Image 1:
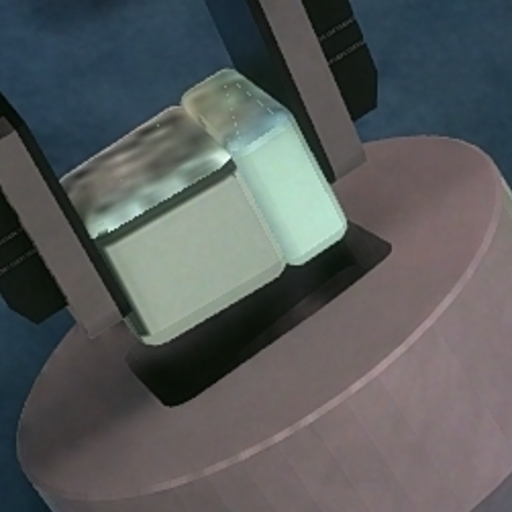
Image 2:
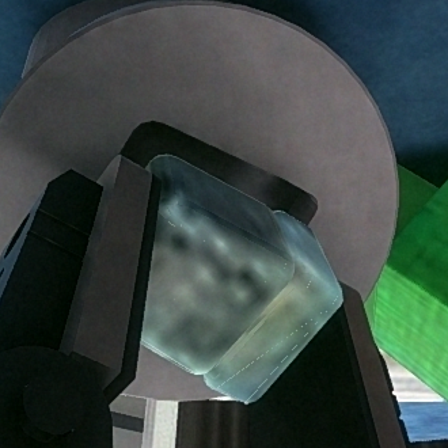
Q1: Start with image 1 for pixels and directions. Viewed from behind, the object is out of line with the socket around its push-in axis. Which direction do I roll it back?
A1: Counterclockwise
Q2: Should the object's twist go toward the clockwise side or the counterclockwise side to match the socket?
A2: counterclockwise
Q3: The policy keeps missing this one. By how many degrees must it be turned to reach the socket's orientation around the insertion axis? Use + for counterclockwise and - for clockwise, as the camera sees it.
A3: 4°
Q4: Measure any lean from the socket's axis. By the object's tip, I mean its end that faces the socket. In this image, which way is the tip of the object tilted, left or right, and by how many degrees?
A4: Left, 4 degrees
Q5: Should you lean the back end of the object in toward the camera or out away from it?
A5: away
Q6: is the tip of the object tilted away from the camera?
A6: yes
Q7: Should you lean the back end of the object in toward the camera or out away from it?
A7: away
